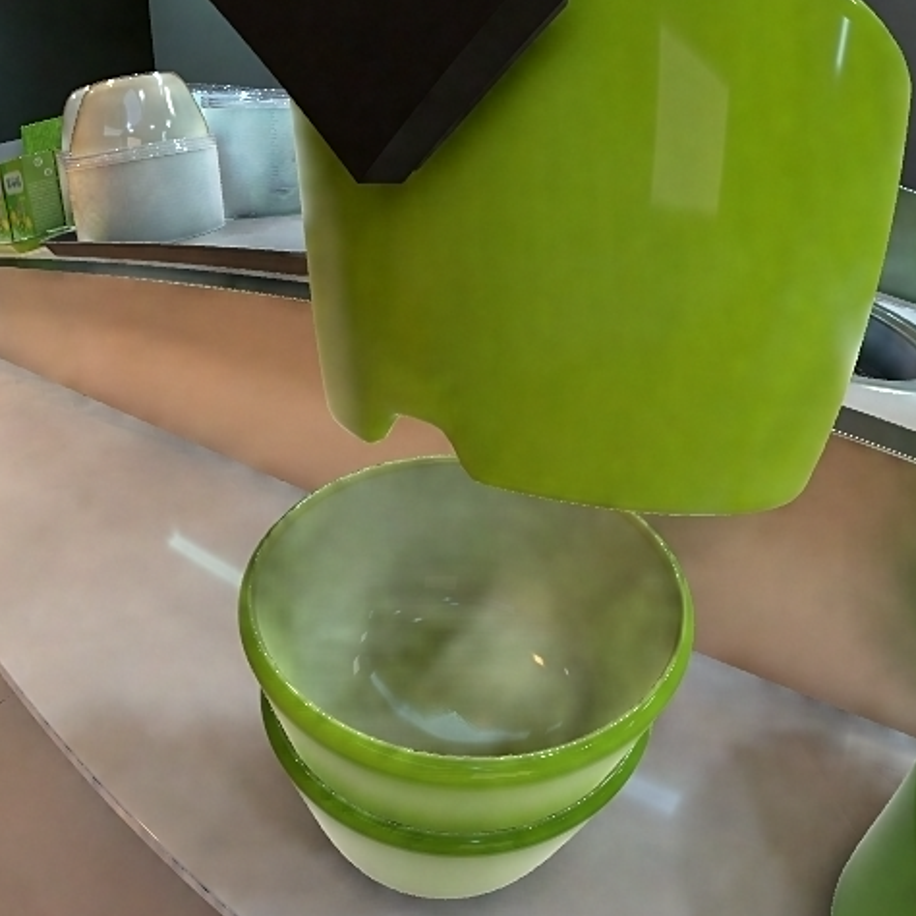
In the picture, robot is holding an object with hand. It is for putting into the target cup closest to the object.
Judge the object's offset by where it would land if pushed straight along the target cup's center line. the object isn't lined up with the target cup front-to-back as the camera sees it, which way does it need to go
back, away from the camera
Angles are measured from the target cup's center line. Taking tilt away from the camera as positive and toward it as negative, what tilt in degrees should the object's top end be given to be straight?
-14°
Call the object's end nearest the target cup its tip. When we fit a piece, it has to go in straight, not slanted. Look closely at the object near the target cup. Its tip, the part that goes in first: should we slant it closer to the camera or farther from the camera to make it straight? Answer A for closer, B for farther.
B
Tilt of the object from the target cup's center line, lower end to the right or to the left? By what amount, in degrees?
2 degrees left
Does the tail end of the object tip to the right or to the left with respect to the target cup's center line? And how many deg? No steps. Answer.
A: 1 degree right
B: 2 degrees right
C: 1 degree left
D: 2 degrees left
B
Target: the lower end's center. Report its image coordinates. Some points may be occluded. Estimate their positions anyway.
(569, 422)
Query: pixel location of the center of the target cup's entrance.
(470, 568)
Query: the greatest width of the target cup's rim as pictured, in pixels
430
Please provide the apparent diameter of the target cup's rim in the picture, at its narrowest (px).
297
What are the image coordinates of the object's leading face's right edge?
(786, 458)
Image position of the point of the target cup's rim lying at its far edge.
(491, 458)
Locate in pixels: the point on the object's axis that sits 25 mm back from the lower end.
(586, 289)
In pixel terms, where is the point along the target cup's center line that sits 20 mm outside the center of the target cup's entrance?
(475, 499)
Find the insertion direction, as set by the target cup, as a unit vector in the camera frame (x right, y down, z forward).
[0.07, 0.84, 0.54]
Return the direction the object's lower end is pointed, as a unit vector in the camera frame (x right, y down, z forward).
[-0.05, 0.94, 0.34]
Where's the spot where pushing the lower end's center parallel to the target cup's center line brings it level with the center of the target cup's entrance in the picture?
(542, 594)
